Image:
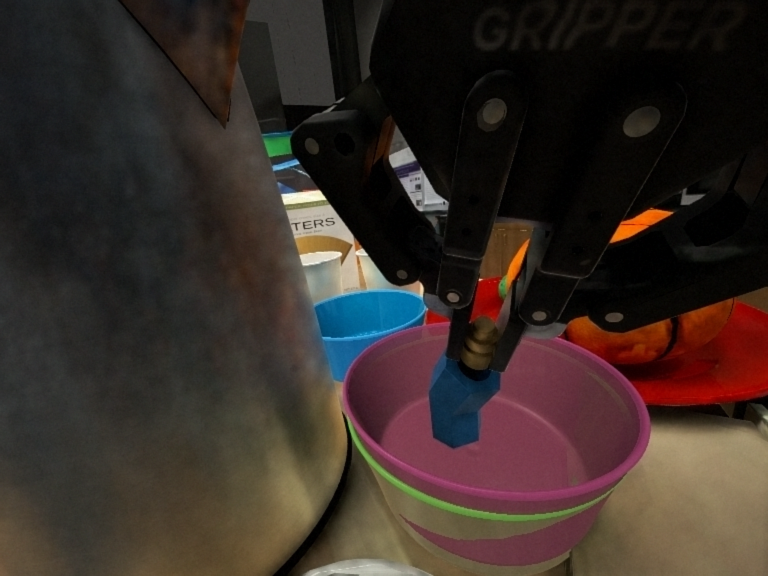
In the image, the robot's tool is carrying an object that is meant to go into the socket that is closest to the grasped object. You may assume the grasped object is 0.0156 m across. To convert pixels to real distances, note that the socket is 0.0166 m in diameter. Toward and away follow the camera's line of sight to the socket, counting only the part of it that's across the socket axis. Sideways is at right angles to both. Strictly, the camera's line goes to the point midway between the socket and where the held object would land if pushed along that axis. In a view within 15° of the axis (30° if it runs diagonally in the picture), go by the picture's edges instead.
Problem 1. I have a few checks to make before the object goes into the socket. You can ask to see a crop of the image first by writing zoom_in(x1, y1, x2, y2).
zoom_in(430, 310, 530, 410)
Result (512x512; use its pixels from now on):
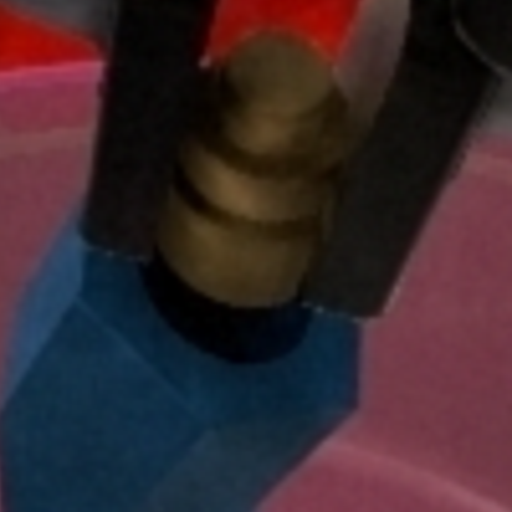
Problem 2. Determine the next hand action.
Tilt the object's rear end 11 deg right and 11 deg away from the camera, pivoting on its leading end. Move the object 1.5 mm right and 1.6 mm towards the camera. Then guide it straight in.
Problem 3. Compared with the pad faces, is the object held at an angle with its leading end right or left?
right
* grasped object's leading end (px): (238, 230)
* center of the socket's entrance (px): (224, 278)
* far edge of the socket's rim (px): (266, 224)
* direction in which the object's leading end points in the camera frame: [0.09, 0.69, 0.72]
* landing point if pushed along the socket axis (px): (219, 256)
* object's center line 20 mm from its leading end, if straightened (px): (337, 100)
